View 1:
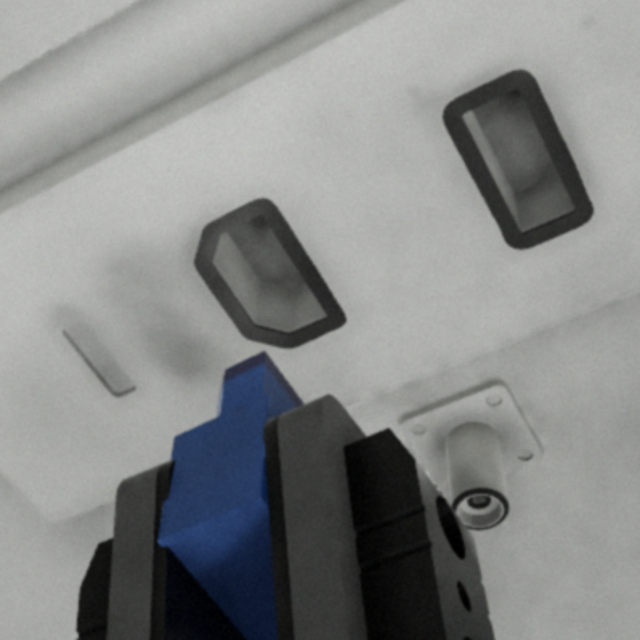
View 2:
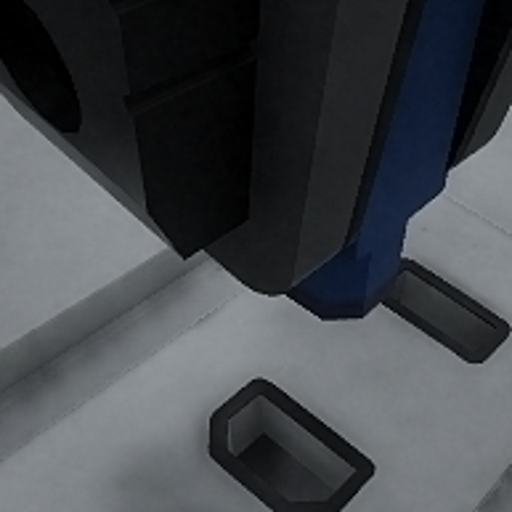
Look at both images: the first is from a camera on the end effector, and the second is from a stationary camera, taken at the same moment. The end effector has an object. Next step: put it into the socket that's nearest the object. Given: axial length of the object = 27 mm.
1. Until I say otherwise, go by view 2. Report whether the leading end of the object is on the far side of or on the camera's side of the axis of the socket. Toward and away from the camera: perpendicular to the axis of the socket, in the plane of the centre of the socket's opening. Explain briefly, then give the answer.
View 2: leading end at (298, 264), socket at (283, 451)
View 1: leading end at (276, 417), socket at (264, 282)
Let g be the gap along the axis, d the offset away from view 2's camera, and s the offset to the right in view 2
s ≈ 2.1 mm
In view 2 it looks 17.9 mm out along the axis: 0.48 g + 0.88 d - 0.02 s = 17.9
In view 1 it looks 15.4 mm out along the axis: 0.56 g - 0.81 d + 0.17 s = 15.4
Solving: g = 31.5 mm, d = 3.2 mm
=> Far side
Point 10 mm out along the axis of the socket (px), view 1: (261, 325)
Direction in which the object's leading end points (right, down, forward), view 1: [0.06, -0.65, 0.76]
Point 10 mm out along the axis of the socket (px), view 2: (281, 412)
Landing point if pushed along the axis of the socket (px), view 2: (298, 431)
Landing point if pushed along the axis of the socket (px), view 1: (286, 267)
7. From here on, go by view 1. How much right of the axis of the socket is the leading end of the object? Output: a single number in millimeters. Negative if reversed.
2.7
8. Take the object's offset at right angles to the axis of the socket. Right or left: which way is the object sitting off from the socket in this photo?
right
